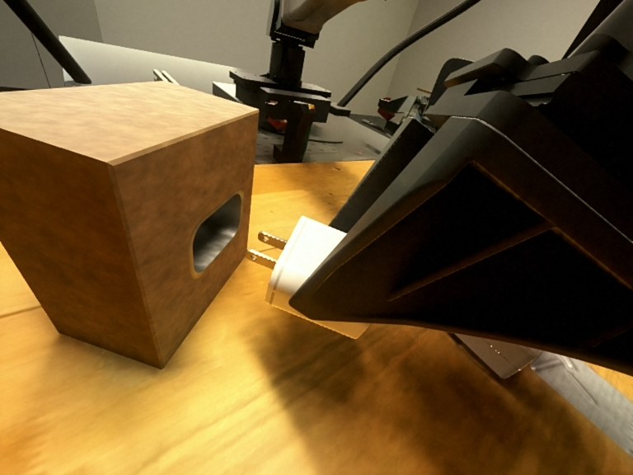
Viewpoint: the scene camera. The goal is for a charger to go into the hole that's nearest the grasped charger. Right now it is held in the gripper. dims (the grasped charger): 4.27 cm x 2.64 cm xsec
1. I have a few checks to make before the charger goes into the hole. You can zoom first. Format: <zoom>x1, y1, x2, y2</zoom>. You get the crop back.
<zoom>120, 100, 350, 330</zoom>
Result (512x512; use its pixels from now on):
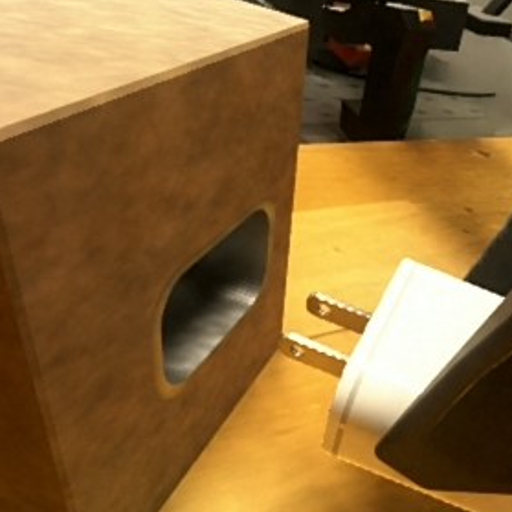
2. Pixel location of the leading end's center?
(294, 320)
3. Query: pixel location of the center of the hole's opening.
(222, 291)
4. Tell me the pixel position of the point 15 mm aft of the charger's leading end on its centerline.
(361, 347)
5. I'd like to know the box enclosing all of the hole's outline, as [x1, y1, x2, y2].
[161, 209, 268, 384]
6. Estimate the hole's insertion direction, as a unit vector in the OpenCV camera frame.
[-0.95, -0.31, 0.05]
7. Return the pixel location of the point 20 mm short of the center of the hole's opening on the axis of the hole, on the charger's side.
(308, 319)
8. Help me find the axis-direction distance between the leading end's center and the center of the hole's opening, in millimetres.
18
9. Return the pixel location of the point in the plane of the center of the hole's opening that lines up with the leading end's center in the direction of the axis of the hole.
(211, 292)
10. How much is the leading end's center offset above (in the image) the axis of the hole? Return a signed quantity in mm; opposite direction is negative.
-1
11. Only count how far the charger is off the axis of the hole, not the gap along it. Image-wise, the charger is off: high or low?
Low
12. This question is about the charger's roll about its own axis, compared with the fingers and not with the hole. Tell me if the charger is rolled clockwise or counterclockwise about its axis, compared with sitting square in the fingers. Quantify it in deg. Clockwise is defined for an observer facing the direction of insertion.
16° counterclockwise
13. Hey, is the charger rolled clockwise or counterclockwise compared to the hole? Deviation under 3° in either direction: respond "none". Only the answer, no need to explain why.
Counterclockwise
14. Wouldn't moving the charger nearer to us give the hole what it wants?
No
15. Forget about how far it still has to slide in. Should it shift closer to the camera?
No
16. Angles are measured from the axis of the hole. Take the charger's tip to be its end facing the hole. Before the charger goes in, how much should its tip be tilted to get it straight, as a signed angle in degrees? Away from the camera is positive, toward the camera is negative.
+2°
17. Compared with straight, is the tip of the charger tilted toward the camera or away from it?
The tip is tilted 2° toward the camera.
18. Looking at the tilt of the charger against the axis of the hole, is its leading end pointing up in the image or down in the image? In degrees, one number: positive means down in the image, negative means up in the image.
-4
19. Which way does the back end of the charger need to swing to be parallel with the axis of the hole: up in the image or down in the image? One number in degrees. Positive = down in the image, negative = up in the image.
-4
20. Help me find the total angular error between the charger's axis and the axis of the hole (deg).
4
